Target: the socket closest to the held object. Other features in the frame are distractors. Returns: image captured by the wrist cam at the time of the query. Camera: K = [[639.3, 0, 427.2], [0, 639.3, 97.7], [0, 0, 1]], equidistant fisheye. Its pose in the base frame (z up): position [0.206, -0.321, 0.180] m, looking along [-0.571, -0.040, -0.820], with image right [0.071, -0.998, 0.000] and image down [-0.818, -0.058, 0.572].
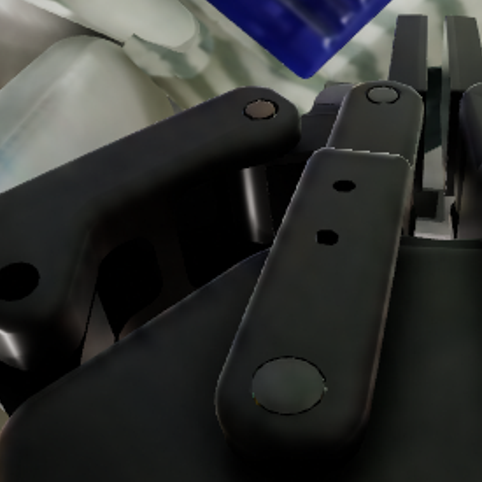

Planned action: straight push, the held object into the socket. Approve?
No. Twist the held object 26° clockwise, as seen from its rear end. Then slide it straight in.
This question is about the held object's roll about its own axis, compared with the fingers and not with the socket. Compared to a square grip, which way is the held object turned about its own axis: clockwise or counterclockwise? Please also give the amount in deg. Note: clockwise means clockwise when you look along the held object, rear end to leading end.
24° counterclockwise
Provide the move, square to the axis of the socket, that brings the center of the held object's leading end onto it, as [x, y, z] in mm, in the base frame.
[0.0, 0.3, -0.1]
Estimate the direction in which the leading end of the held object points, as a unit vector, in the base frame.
[-1.00, 0.02, 0.01]
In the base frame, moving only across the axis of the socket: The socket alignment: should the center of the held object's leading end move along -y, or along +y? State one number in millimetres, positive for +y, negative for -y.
0.3
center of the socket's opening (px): [415, 202]
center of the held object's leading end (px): [423, 146]
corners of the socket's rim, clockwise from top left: [393, 187], [439, 191], [438, 219], [390, 214]
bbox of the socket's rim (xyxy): [390, 187, 439, 219]
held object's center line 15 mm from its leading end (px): [429, 95]
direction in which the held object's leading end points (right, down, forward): [-0.09, 0.82, 0.56]
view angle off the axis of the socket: 46°
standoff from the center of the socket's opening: 19.0 mm
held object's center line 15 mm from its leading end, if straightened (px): [430, 95]
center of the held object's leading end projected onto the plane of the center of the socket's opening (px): [417, 203]
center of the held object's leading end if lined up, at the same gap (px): [422, 146]
